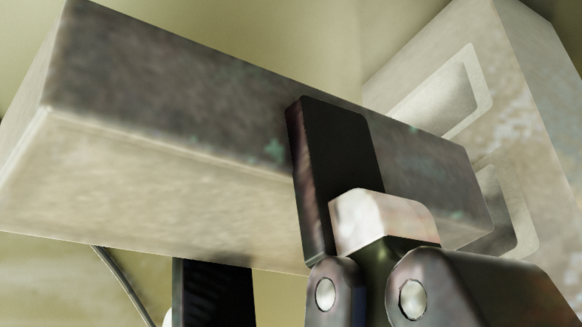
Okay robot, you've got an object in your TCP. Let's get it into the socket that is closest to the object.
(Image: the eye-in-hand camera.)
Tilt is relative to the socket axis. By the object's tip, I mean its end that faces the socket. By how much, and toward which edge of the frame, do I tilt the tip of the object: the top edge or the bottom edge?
7° toward the bottom edge
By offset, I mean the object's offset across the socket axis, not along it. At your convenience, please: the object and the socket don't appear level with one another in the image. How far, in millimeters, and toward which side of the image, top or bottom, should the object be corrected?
Toward the bottom, 2.1 mm
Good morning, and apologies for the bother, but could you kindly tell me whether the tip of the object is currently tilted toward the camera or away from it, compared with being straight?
Away
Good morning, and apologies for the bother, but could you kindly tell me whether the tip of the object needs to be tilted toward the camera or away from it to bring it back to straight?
Toward
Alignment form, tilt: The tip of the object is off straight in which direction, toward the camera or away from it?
The tip is off straight by 11° away from the camera.
